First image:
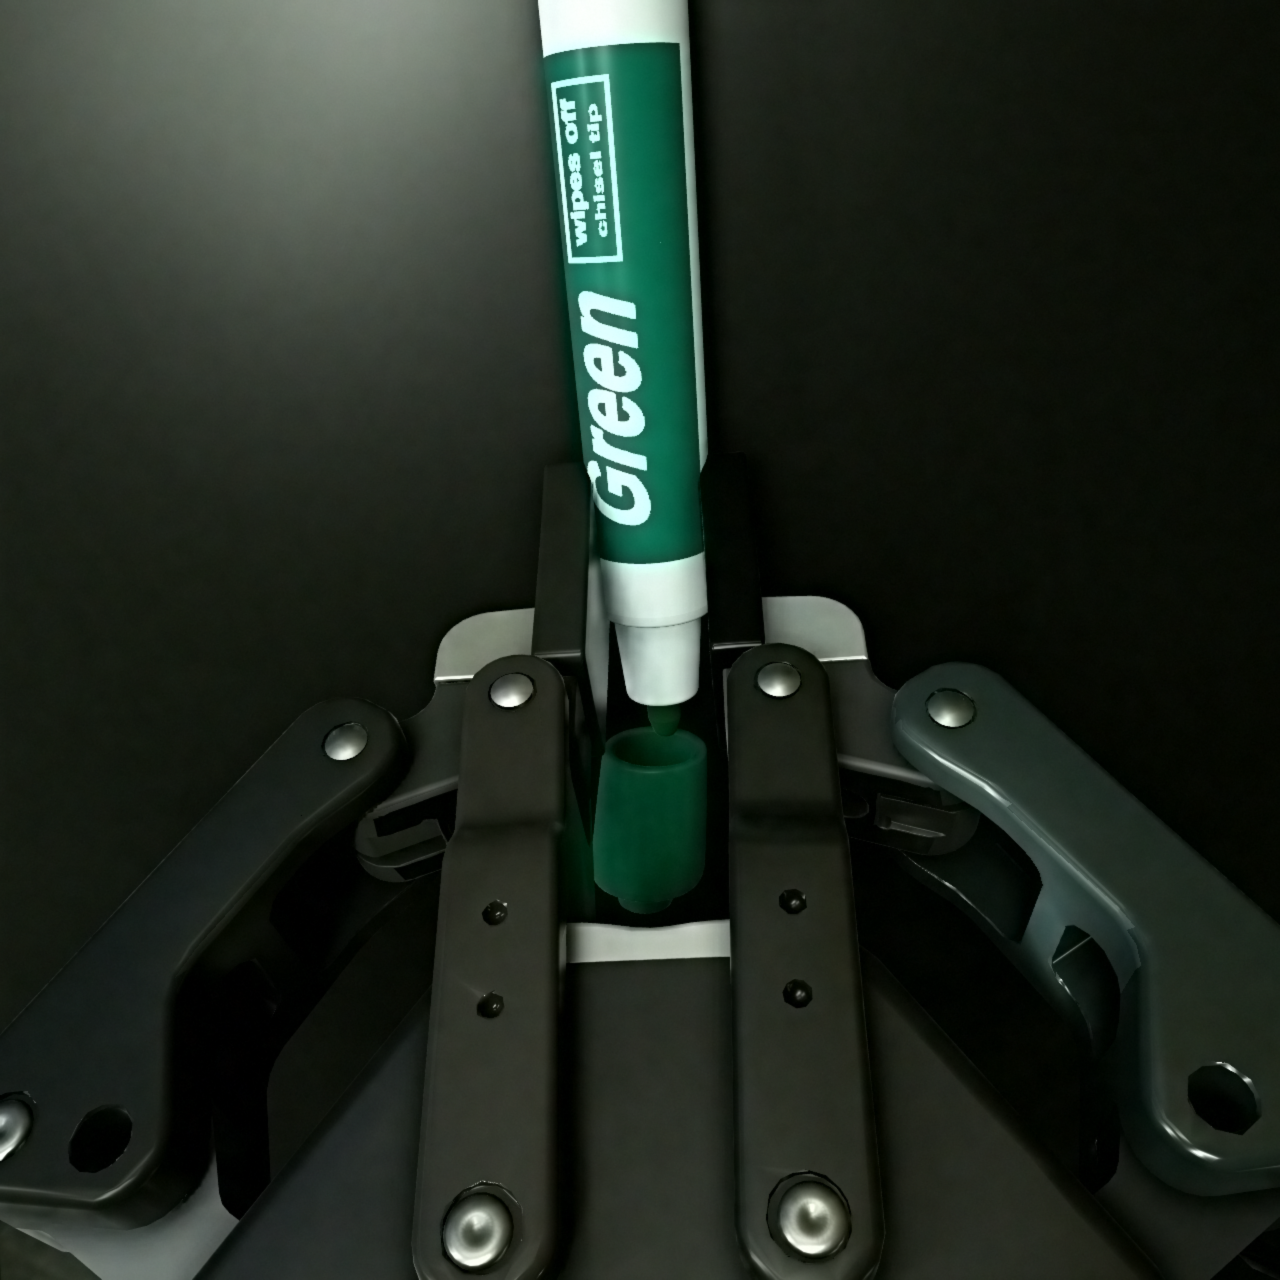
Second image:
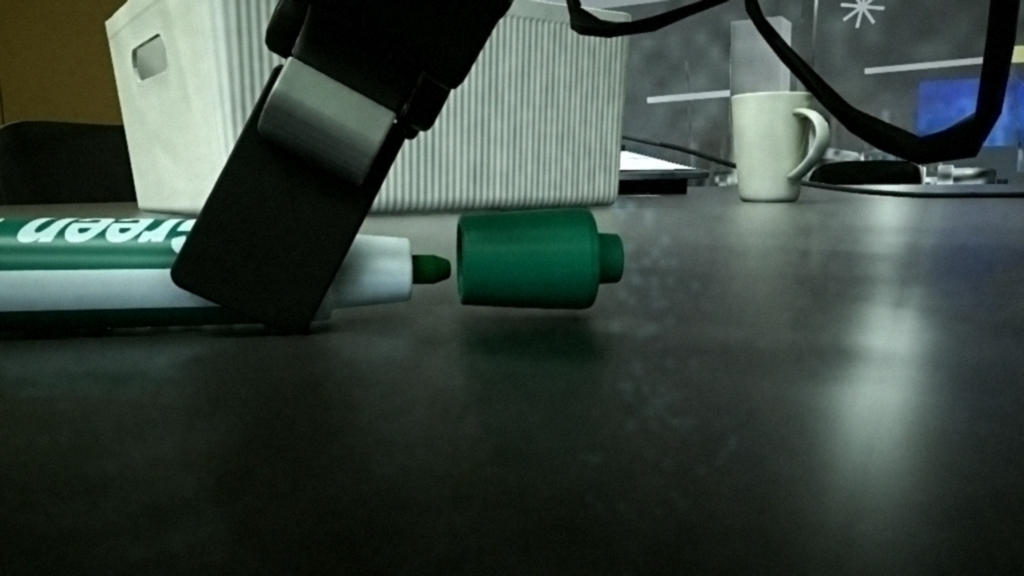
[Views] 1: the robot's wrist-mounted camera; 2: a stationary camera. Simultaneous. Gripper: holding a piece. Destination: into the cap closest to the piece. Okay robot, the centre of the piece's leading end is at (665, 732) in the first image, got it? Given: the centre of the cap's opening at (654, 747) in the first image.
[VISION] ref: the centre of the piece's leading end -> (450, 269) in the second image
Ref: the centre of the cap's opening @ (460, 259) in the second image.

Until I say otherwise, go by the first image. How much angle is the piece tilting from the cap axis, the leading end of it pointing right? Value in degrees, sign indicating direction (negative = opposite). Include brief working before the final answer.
Leading end at (665, 732)
50 mm back along its center line: (642, 412)
If it were straight, that would be at (666, 410)
The difference has a component of 24.6 px left
At about 7.15 px/mm, that's 24.6 / 7.15 = 3.4 mm
Its tail end leans asin(3.4 / 50) = 4° that way, so its leading end points right
So: +4
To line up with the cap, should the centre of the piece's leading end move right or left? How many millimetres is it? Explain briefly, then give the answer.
Leading end at (665, 732), cap at (654, 747)
Gap along the axis ≈ 1.7 mm
Pushed straight in, it lands at (665, 742)
Its miss has a component of 11.1 px right
Scale that way ≈ 6.41 px/mm
Offset = 11.1 / 6.41 = 1.7 mm
So: 1.7 mm left
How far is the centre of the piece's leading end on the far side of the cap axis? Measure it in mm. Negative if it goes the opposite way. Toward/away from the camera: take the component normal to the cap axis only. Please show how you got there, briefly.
The first image: leading end at (665, 732), cap at (654, 747)
The second image: leading end at (450, 269), cap at (460, 259)
Let g be the gap along the axis, d the offset away from the first image's camera, and s the offset to the right in the first image
s ≈ 1.7 mm
In the first image it looks 2.3 mm out along the axis: 0.9 g + 0.44 d = 2.3
In the second image it looks 1.6 mm across the axis (down is positive): 1.0 d - 0.08 s = 1.6
Solving: g = 1.7 mm, d = 1.7 mm
So: +1.7
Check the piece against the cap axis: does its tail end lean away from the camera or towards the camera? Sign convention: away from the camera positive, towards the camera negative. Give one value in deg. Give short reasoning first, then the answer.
If it were straight, the piece would be seen about 64° from end-on
It's seen about 63° from end-on
Its tail end leans 64 - 63 = 1° towards the camera, so its leading end points away from the camera
So: -1
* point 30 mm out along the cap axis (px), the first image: (654, 562)
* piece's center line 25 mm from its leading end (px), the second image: (304, 271)
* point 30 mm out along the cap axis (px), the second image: (284, 264)
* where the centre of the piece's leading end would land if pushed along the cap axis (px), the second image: (459, 268)
